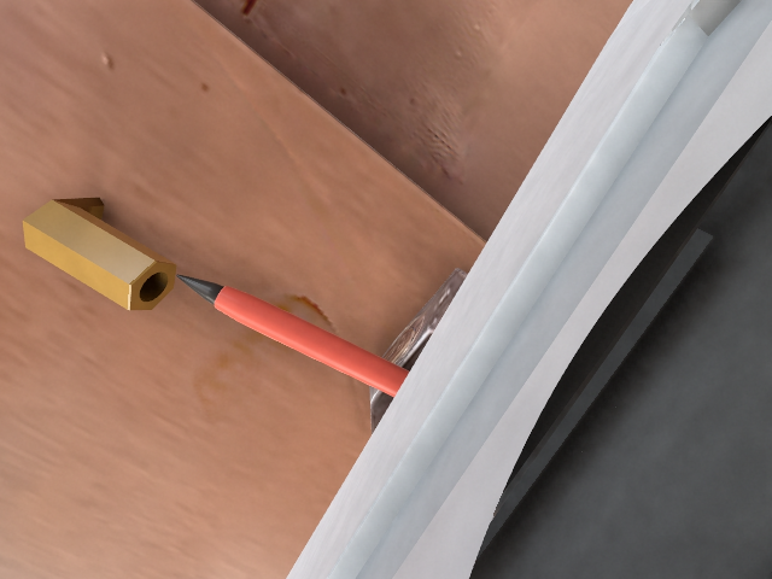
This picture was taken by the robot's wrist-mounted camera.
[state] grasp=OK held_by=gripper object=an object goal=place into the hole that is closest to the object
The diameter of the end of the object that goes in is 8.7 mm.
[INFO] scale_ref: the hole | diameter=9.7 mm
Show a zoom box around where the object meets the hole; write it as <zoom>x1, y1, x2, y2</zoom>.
<zoom>90, 180, 300, 390</zoom>
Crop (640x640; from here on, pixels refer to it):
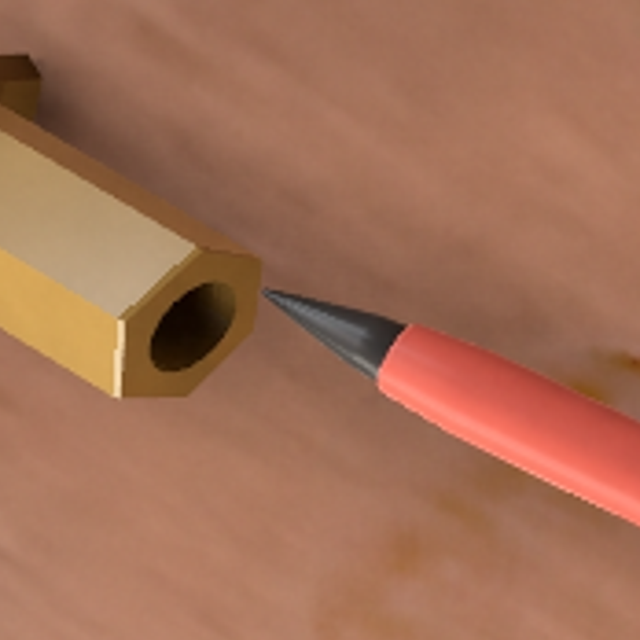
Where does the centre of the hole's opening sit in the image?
(194, 327)
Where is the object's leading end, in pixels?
(263, 291)
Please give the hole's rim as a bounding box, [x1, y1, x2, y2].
[149, 281, 236, 372]
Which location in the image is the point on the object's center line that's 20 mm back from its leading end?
(458, 385)
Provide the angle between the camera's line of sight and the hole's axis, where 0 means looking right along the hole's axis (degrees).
58.0
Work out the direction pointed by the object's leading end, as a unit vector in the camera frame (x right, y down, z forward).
[-0.88, -0.45, -0.11]
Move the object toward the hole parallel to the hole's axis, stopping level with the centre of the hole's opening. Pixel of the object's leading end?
(238, 276)
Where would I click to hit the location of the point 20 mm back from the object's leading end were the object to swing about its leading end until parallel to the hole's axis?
(438, 394)
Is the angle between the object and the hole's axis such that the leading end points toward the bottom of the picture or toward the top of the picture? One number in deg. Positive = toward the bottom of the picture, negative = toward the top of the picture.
5.1
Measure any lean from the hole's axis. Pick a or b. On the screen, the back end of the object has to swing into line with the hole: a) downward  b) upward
a
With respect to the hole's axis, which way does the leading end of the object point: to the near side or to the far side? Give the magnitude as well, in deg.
10.8° to the near side
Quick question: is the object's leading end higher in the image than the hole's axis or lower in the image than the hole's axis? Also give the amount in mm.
6.0 mm higher
